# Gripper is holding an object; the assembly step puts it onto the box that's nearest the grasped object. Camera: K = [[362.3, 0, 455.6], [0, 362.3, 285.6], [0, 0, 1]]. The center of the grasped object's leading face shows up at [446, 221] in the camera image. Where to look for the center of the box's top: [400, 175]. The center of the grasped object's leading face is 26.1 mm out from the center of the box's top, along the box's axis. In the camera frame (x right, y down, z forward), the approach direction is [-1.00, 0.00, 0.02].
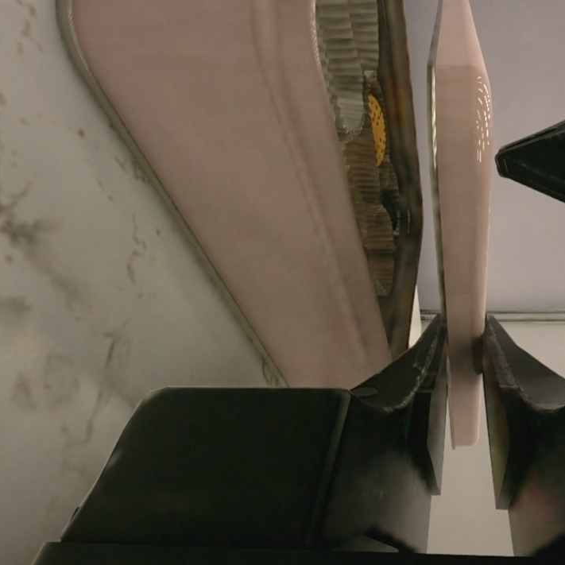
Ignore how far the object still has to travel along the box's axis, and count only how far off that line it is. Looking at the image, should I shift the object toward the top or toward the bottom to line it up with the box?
Shift it toward the top of the image.

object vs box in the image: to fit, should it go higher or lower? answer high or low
high

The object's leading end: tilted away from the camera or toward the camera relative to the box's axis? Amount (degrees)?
1° toward

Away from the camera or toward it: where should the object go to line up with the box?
Away from it

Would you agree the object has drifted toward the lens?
Yes

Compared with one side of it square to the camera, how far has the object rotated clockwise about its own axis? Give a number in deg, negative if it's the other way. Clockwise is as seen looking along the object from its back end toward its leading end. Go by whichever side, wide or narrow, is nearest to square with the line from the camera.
-34
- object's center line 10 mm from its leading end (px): [465, 221]
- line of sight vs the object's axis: 88°
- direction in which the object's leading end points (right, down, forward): [-1.00, 0.02, 0.01]
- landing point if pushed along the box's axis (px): [399, 222]
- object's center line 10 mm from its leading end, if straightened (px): [465, 221]
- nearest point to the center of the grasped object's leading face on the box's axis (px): [447, 174]
